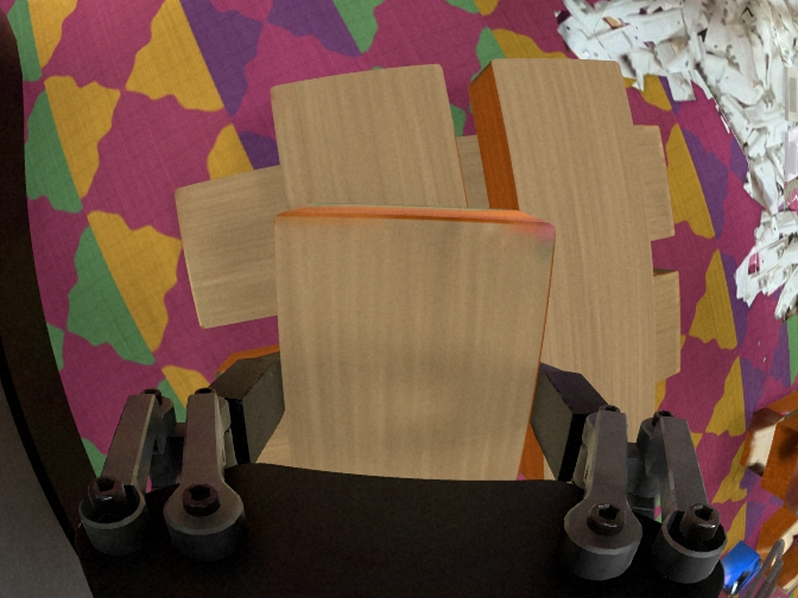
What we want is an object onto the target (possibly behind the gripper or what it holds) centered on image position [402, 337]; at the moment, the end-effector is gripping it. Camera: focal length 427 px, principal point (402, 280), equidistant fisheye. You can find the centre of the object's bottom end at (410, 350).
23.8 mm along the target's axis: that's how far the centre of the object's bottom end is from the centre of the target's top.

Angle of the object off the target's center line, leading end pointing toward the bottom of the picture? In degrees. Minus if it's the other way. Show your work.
Leading end at (410, 350)
30 mm back along its center line: (408, 387)
If it were straight, that would be at (426, 375)
The difference has a component of 12.0 px toward the bottom of the picture
At about 2.92 px/mm, that's 12.0 / 2.92 = 4.1 mm
Its tail end leans asin(4.1 / 30) = 8° that way, so its leading end points toward the top of the picture
=> -8
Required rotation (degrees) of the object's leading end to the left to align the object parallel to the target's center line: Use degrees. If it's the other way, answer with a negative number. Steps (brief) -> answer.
Leading end at (410, 350)
30 mm back along its center line: (408, 387)
If it were straight, that would be at (426, 375)
The difference has a component of 17.2 px to the left
At about 3.09 px/mm, that's 17.2 / 3.09 = 5.6 mm
Its tail end leans asin(5.6 / 30) = 11° that way, so its leading end points to the right
=> 11
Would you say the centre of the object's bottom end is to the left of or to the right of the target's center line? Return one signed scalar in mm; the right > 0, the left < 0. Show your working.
Leading end at (410, 350), target at (402, 337)
Gap along the axis ≈ 23.8 mm
Pushed straight on, it lands at (401, 335)
Its miss has a component of 1.1 px to the left
Scale that way ≈ 2.26 px/mm
Offset = 1.1 / 2.26 = 0.5 mm
=> -0.5
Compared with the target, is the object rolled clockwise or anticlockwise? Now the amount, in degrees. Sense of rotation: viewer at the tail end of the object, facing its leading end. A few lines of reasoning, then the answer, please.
Across its leading end, its midline runs from (311, 345) to (509, 353)
Matched to the target, that would run from (314, 362) to (510, 335)
So it's rolled about 11° clockwise
=> Clockwise, 11°
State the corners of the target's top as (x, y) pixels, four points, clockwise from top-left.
(268, 85), (442, 62), (507, 521), (369, 555)
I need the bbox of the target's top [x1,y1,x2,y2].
[268, 62, 507, 555]
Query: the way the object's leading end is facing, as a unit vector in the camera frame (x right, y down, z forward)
[0.04, -0.24, 0.97]
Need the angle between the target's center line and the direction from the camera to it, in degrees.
16°
